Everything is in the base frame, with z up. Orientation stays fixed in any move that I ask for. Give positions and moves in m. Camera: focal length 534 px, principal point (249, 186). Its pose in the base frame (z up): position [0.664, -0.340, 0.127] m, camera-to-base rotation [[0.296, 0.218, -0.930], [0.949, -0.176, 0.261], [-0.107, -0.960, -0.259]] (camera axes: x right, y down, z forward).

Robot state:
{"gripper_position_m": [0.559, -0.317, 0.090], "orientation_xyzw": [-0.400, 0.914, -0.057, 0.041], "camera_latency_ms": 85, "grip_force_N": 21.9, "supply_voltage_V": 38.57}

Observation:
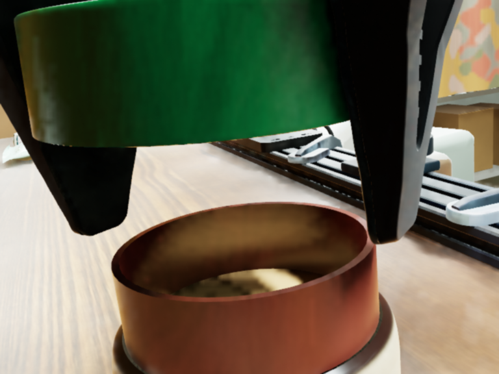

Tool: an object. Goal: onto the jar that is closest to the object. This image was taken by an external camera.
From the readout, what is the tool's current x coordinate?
0.559

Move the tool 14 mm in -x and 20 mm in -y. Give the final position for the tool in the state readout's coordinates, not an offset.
[0.545, -0.337, 0.090]

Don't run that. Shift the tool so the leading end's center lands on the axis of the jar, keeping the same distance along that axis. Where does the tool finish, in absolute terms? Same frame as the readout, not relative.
[0.554, -0.312, 0.090]
